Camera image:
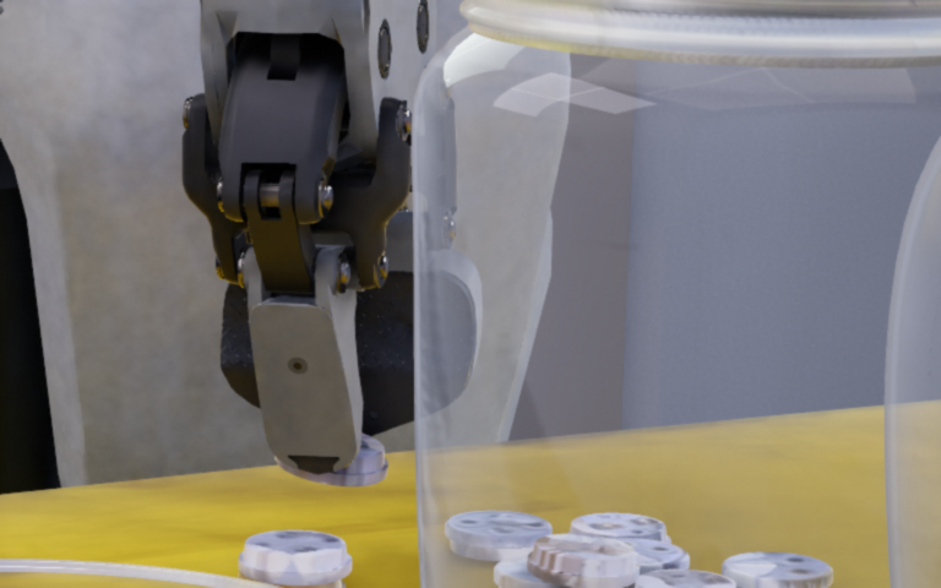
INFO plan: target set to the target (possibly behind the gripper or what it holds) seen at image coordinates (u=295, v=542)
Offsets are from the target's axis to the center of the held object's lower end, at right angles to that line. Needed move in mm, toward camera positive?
5.8 mm
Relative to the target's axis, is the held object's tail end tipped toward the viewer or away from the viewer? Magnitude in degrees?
4° toward
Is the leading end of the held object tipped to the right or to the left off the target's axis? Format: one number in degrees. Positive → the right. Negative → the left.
-8
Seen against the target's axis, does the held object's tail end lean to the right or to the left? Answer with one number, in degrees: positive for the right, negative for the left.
8
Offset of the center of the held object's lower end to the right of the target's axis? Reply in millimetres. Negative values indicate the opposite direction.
7.5
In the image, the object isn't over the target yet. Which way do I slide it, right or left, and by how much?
Left, 7.5 mm
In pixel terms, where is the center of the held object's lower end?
x=330, y=468
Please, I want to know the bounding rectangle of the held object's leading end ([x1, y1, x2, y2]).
[274, 449, 386, 487]
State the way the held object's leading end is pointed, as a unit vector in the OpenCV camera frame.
[-0.17, 0.95, 0.25]
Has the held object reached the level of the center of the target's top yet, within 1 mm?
No
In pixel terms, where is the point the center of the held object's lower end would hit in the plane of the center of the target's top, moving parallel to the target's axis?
x=328, y=536
